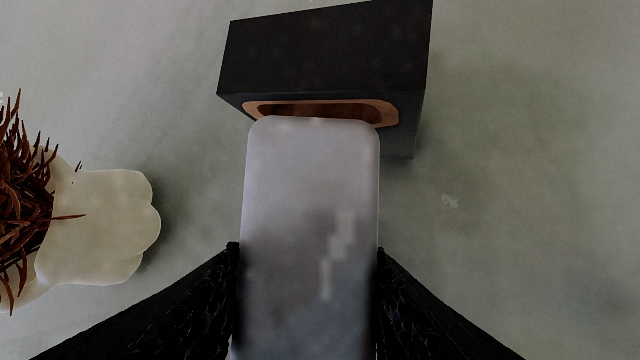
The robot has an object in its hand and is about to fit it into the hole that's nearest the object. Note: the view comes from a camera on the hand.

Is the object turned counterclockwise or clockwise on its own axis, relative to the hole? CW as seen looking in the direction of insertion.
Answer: clockwise
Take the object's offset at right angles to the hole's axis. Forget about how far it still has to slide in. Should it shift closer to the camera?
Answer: No
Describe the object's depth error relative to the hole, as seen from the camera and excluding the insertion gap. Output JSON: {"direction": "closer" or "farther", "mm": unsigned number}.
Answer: {"direction": "closer", "mm": 5.3}
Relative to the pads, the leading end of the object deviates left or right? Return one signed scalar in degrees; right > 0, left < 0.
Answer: 0
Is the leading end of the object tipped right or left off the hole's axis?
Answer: left
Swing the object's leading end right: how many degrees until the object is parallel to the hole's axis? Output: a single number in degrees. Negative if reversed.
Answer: 5
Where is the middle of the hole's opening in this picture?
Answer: (317, 115)
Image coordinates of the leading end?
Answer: (315, 120)
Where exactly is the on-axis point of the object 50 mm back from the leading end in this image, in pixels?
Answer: (308, 249)
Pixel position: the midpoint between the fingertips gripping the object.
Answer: (308, 258)
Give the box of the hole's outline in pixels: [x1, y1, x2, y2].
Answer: [257, 103, 382, 125]
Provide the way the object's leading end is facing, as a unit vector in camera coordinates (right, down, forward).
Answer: [0.05, -0.99, 0.12]
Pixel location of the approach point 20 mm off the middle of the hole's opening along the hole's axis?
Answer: (311, 162)
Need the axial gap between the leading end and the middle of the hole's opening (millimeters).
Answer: 4.1 mm
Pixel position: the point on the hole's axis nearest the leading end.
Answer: (316, 125)
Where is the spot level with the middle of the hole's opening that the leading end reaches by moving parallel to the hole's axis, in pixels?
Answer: (316, 110)
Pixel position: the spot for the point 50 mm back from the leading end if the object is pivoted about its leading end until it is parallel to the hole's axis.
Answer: (297, 248)
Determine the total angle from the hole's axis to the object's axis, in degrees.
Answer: 5°
